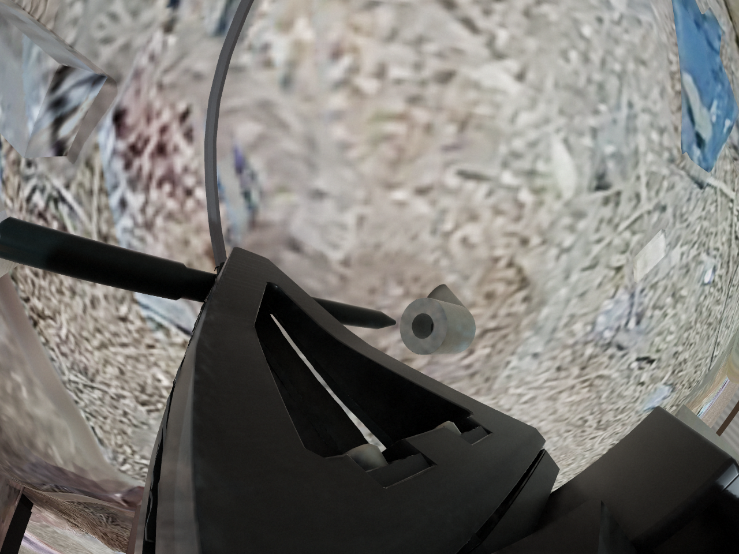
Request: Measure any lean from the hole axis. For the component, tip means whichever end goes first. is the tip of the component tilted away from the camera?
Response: yes
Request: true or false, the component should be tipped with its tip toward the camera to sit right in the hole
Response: true
